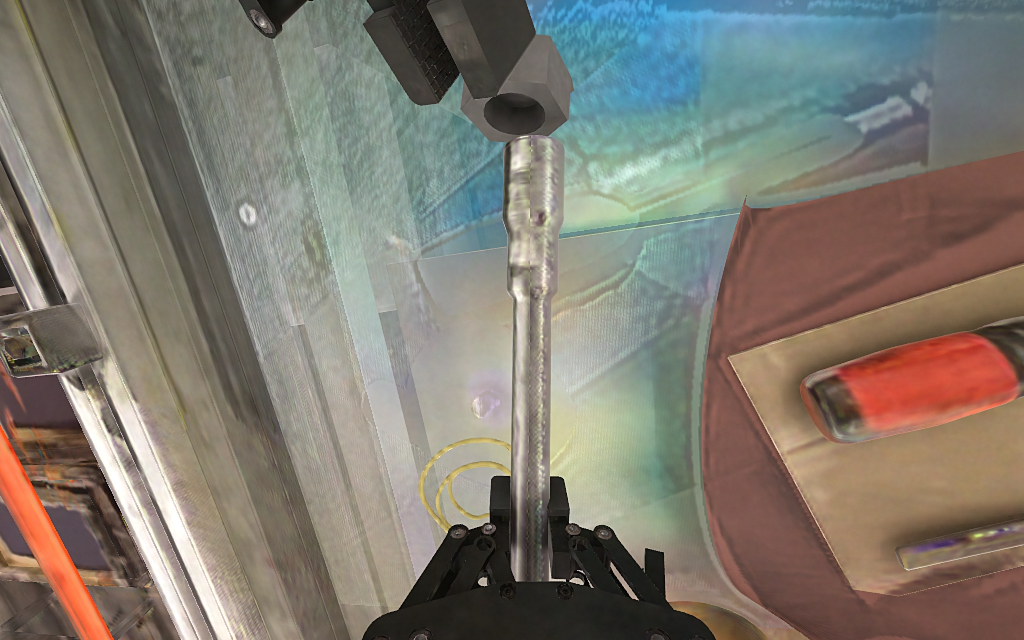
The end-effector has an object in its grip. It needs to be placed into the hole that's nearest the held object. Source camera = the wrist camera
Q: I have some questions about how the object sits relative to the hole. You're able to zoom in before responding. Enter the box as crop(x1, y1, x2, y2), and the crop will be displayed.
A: crop(320, 0, 680, 360)
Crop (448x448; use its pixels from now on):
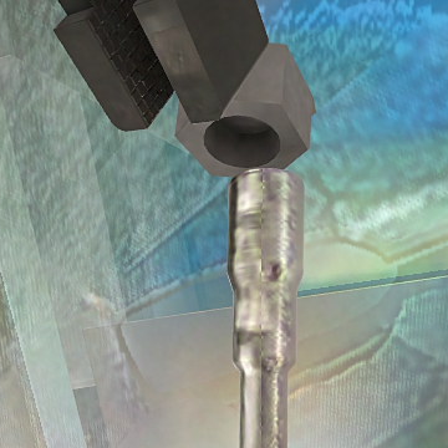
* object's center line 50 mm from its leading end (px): [264, 342]
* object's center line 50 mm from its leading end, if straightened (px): [253, 336]
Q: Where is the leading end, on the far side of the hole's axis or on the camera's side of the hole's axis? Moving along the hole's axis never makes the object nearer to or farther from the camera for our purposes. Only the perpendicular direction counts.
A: camera's side
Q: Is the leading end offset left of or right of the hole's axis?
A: right
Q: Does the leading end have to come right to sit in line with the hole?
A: no
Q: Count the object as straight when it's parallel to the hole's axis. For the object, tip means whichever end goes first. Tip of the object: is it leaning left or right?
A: Left.
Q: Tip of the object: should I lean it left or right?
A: Right.
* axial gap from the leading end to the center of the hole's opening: 15.6 mm
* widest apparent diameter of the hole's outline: 78 px
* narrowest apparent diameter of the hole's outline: 52 px
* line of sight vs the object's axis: 64.6 deg
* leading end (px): [266, 185]
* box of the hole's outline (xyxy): [203, 115, 280, 168]
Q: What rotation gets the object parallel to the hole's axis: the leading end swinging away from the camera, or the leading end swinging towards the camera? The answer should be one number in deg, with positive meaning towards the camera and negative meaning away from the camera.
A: -7.6
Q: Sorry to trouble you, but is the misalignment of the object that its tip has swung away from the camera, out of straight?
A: No
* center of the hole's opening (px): [241, 143]
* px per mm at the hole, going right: 3.1
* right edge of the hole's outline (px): [280, 147]
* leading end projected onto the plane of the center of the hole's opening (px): [269, 141]
